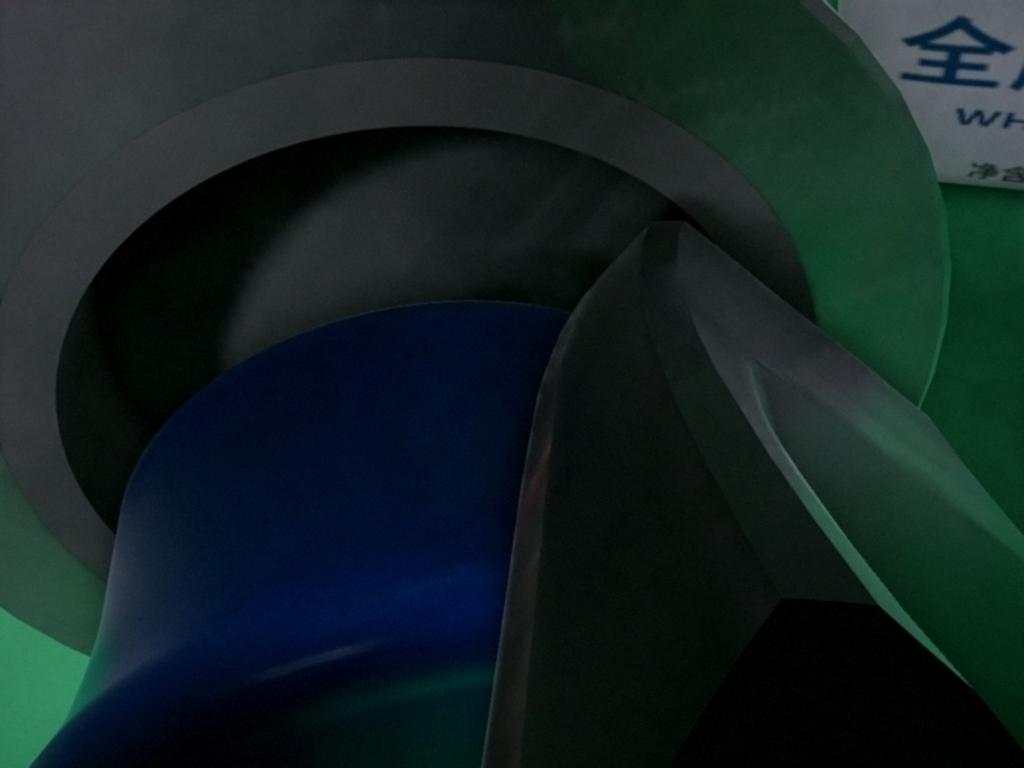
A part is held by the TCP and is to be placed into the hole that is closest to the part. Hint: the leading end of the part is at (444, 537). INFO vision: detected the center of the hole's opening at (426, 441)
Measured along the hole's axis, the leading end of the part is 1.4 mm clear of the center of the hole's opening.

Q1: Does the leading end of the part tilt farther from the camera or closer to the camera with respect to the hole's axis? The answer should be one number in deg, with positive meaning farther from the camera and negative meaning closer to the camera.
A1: -0.7
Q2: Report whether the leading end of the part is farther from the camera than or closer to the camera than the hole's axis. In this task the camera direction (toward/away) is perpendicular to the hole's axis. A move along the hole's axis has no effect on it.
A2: farther
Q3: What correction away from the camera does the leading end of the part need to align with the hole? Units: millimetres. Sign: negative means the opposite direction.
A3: -8.4
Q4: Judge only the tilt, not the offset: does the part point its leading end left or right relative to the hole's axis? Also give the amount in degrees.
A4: left, 2.4°
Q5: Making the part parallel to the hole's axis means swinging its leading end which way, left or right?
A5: right
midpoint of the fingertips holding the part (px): (451, 617)
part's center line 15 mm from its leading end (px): (472, 736)
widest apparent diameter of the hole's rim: 707 px
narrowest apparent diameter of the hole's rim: 508 px
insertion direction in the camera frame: [-0.12, -0.67, 0.74]
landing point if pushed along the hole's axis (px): (442, 522)
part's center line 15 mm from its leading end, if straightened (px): (461, 736)
